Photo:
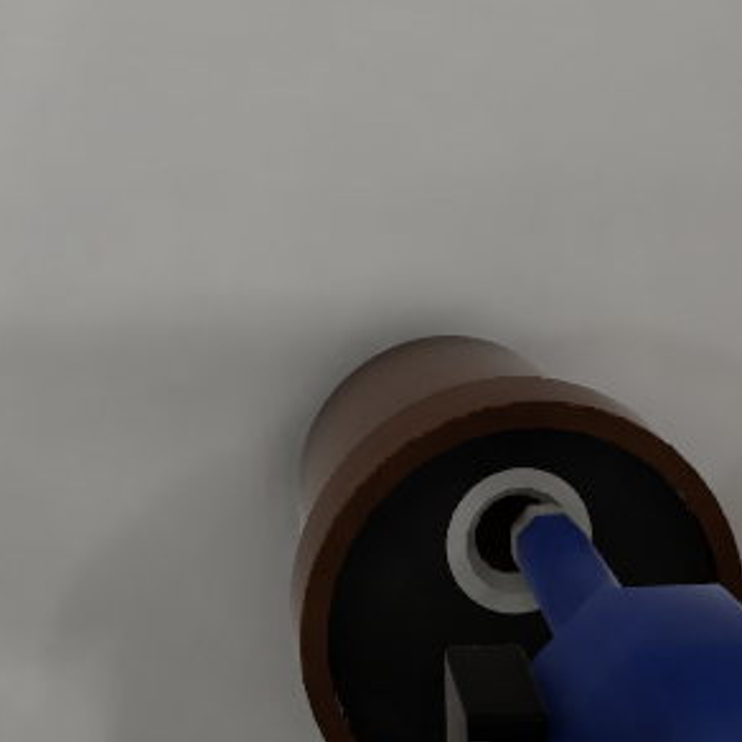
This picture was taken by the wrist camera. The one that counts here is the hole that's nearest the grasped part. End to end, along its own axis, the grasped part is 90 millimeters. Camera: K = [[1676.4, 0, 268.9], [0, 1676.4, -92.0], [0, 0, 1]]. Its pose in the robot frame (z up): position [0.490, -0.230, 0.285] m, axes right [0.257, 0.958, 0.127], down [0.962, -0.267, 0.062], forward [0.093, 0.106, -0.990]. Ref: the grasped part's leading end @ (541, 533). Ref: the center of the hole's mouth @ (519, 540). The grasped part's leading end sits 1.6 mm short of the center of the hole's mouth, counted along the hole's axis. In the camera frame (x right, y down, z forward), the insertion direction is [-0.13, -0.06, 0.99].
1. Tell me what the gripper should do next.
Swing the grasped part's rear end 5 deg to the right and 6 deg toward the bottom of the picture, pivoting on its leading end. Shift the grasped part 2.9 mm to the left and 1.7 mm toward the bottom of the picture. Then push it straight in.
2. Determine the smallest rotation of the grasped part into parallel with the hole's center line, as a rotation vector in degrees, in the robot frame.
[-3, 7, 0]
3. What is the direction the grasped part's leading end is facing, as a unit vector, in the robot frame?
[0.12, 0.06, -0.99]
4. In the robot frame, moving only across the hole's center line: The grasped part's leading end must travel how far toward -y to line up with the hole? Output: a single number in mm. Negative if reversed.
+3.2
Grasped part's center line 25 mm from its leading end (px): (579, 596)
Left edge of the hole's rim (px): (469, 543)
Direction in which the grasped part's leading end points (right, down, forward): [-0.04, 0.04, 1.00]
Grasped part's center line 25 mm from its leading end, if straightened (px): (596, 615)
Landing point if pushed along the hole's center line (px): (538, 528)
